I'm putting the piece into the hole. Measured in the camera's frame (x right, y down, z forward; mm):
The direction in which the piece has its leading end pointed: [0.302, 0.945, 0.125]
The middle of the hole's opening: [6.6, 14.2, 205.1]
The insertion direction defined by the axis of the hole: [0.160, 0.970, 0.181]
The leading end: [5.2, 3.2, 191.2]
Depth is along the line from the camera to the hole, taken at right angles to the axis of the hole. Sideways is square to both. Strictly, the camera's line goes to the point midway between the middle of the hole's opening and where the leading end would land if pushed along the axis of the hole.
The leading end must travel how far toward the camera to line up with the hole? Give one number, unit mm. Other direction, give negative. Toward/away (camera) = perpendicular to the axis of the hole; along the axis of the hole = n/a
-11.6

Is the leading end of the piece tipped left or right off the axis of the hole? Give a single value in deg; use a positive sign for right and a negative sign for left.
+8

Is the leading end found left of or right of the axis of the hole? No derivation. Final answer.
right

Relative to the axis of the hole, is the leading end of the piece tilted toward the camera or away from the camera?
toward
